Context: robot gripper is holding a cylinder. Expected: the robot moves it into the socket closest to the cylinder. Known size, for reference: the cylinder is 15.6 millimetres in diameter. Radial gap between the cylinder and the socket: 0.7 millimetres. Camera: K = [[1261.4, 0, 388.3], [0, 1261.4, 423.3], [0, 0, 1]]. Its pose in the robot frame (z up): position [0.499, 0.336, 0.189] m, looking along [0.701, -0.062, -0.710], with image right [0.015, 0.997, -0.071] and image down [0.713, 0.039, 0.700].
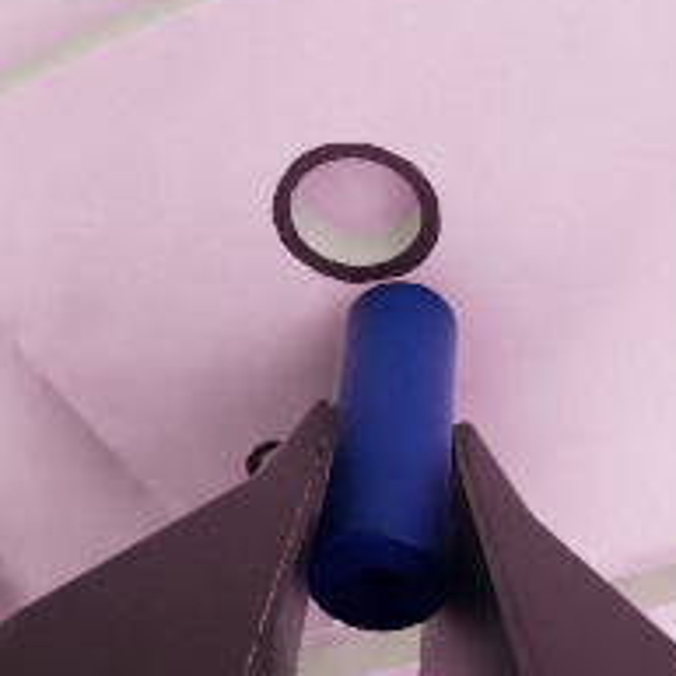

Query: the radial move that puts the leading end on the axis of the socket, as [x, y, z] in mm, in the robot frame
[-17.1, -5.9, 0.0]
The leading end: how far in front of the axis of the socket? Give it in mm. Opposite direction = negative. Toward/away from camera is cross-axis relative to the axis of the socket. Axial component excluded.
-16.3
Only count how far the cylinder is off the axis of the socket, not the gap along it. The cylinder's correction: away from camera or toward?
Toward the camera.
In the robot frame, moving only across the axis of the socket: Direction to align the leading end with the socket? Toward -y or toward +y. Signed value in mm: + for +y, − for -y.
-5.9
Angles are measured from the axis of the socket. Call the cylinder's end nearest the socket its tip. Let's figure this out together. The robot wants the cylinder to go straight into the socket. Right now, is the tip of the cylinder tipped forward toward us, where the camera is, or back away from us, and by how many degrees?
Back away from us, 5.9 degrees.
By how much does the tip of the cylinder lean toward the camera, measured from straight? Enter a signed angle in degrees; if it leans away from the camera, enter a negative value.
-5.9°
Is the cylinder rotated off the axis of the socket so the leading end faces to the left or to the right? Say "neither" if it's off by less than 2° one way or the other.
neither
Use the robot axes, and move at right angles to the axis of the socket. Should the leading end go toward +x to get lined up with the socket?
No
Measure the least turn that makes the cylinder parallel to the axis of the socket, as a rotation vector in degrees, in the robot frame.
[1, 6, 0]
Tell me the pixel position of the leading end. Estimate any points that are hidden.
[401, 327]
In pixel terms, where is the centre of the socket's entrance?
[355, 215]
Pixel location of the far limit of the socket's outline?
[349, 268]
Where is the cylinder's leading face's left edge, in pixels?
[344, 320]
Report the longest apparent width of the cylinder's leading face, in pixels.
113 px
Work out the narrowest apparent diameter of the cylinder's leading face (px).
93 px
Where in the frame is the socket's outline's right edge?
[421, 224]
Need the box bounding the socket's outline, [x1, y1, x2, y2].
[289, 158, 421, 268]
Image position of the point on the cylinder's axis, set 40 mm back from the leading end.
[382, 527]
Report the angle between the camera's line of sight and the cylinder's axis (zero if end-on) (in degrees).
34.4°
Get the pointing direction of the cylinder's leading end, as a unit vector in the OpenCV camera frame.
[0.06, -0.62, 0.78]
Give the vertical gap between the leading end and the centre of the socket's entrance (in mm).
1.7 mm
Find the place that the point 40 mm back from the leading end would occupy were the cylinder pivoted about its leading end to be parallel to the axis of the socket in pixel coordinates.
[378, 552]
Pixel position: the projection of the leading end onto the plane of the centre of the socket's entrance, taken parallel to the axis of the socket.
[401, 319]
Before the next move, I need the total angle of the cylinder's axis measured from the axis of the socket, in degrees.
5.9°
